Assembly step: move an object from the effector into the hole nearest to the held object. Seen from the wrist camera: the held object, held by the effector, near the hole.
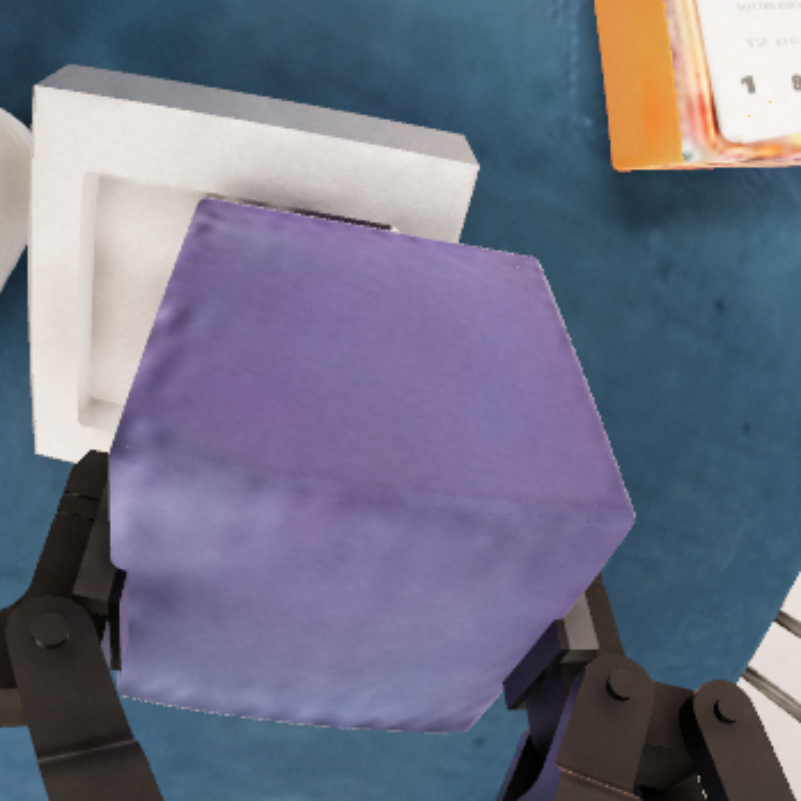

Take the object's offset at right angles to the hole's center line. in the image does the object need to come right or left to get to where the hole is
left
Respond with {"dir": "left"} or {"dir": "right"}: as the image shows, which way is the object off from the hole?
{"dir": "right"}
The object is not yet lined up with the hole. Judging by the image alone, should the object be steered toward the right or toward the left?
Toward the left
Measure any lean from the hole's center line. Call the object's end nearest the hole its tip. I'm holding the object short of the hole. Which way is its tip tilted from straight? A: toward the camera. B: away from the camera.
A
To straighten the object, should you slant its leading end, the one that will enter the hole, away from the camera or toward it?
away
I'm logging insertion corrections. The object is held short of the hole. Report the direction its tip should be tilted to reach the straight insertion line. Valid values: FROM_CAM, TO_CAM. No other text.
FROM_CAM
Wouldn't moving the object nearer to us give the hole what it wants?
No
